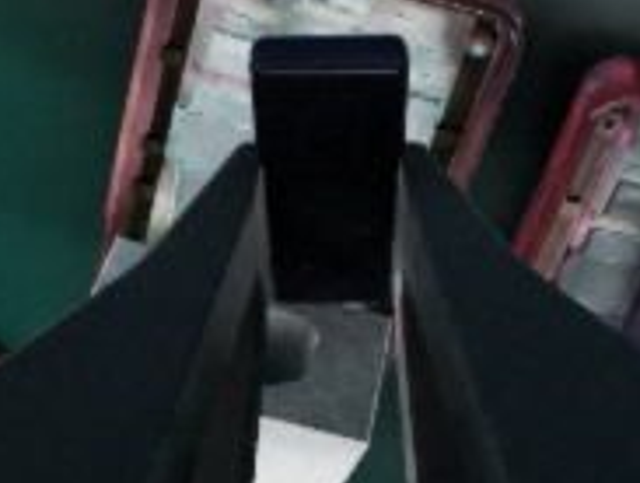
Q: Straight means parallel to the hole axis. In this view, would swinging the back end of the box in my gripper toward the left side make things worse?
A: Yes

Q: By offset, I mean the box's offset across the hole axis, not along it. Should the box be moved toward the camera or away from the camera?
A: toward the camera

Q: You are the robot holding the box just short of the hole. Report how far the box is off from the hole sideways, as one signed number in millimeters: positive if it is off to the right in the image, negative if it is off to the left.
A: +10.1 mm

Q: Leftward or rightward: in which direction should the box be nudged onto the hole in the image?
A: Leftward

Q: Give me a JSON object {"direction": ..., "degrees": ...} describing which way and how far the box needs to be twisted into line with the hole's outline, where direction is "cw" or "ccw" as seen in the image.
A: {"direction": "cw", "degrees": 12}
